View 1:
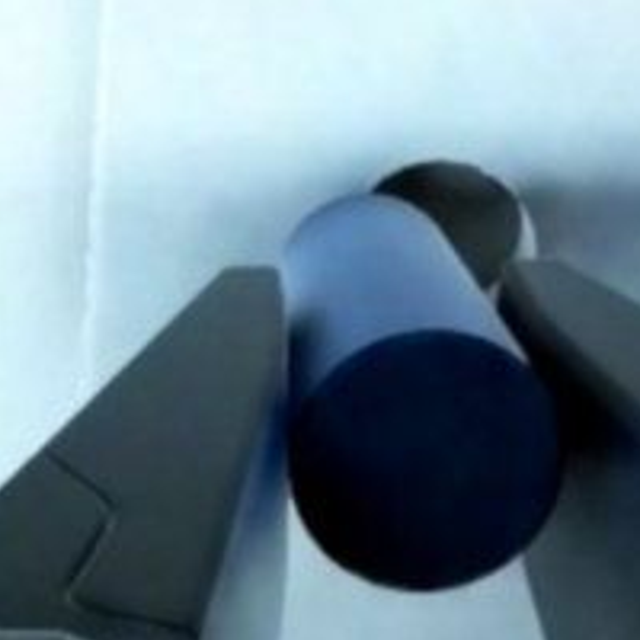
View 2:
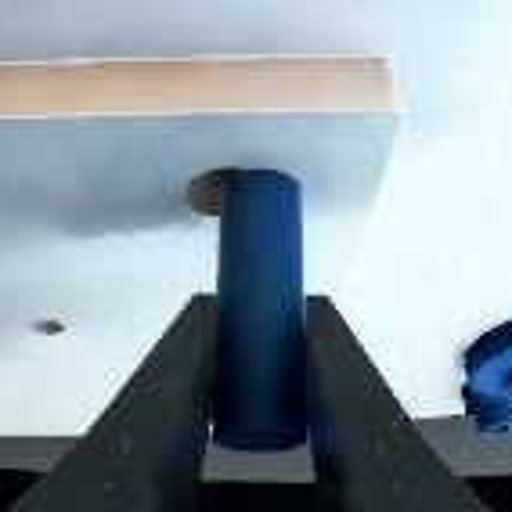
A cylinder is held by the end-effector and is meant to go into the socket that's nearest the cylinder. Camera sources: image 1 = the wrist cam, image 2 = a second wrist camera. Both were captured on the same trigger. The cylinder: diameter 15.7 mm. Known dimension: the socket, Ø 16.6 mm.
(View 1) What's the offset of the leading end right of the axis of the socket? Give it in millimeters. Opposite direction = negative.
-6.4

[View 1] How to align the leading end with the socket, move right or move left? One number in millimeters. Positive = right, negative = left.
6.4

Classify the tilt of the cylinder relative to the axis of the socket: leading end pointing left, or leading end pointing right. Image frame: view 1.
Left

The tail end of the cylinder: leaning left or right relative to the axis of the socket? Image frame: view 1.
Right

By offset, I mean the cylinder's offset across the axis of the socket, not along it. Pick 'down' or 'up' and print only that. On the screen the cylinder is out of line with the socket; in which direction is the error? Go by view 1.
down

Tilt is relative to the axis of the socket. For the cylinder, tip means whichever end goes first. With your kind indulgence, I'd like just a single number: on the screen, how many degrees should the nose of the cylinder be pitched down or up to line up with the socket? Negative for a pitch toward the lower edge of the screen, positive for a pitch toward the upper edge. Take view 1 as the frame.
+2°

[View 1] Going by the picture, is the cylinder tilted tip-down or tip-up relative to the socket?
tip-down
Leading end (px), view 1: (365, 282)
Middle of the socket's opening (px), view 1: (439, 257)
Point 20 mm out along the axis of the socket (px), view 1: (449, 319)
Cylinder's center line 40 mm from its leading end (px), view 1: (413, 419)
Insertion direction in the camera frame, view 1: [0.12, -0.16, 0.98]
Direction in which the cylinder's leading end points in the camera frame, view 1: [0.03, -0.12, 0.99]
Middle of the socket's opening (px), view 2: (227, 193)
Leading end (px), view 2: (260, 190)
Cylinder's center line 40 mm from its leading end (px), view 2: (260, 390)
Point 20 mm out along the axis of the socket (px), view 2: (233, 284)
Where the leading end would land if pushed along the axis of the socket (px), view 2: (259, 185)
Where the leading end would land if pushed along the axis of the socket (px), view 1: (366, 279)

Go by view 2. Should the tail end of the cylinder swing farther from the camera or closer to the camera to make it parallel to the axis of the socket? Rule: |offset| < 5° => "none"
none

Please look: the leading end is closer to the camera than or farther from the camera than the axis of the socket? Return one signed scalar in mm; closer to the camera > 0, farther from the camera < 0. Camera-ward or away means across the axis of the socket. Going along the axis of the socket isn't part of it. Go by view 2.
1.8

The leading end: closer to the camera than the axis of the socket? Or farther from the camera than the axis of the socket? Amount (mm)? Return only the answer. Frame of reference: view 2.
Closer, 1.8 mm
